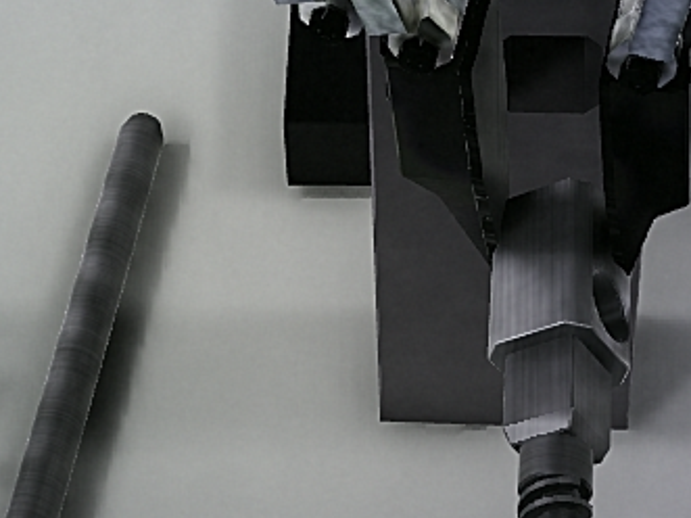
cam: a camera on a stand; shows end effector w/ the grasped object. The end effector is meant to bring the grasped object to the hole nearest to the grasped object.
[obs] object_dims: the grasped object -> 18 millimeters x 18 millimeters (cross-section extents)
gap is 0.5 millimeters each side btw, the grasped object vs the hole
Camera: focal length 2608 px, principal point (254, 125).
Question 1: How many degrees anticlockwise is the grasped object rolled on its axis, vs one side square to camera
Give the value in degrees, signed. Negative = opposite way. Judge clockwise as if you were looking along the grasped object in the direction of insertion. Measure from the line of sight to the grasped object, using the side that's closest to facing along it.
+30
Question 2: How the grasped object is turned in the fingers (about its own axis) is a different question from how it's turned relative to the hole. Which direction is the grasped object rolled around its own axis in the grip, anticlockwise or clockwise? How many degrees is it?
Anticlockwise, 27 deg
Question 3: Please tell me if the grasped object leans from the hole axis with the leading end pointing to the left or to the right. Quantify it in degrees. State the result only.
Right, 1 deg
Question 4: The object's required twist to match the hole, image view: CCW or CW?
CW
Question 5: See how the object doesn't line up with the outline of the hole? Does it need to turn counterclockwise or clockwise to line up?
clockwise
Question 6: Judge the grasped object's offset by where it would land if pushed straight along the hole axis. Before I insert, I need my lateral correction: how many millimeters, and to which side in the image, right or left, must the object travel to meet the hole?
2.5 mm, left
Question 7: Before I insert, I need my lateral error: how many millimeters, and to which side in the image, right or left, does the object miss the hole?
2.5 mm, right
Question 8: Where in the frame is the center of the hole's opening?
(548, 74)
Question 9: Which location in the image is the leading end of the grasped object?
(562, 220)
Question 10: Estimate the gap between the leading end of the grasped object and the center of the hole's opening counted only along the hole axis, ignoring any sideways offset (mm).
32.0 mm
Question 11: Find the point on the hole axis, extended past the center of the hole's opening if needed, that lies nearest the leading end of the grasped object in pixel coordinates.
(546, 220)
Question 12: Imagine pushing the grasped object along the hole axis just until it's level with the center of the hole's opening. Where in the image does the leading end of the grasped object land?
(563, 75)
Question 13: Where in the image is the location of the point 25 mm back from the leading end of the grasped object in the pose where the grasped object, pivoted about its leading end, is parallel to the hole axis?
(561, 344)
